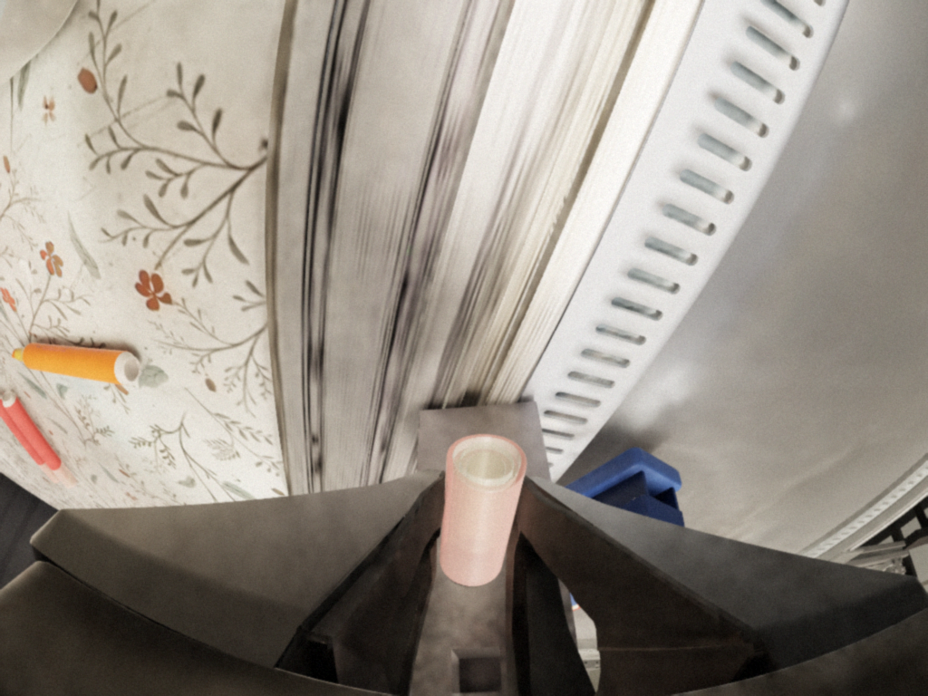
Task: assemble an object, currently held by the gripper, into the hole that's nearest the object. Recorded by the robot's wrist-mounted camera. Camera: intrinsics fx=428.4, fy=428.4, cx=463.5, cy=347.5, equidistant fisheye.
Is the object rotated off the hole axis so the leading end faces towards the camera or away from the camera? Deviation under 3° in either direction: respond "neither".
Towards
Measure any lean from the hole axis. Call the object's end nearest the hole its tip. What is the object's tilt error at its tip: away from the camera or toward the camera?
The tip is off by 9° toward the camera.
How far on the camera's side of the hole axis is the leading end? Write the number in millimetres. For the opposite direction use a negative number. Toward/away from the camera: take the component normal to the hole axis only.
7
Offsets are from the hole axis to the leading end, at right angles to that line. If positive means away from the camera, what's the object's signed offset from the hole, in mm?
-7 mm
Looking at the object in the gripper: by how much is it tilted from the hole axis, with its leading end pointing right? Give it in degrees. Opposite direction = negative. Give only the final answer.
-10
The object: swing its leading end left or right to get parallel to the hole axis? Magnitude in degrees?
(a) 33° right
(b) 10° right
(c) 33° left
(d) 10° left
b
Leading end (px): (471, 559)
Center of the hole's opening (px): (471, 557)
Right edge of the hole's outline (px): (501, 552)
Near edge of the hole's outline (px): (476, 585)
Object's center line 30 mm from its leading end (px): (484, 478)
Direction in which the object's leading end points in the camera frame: [-0.07, 0.86, 0.50]
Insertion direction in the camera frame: [0.08, 0.75, 0.66]
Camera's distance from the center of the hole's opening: 12.3 cm
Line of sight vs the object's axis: 32°
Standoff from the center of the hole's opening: 16 mm
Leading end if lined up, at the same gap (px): (467, 535)
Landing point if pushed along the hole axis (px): (474, 579)
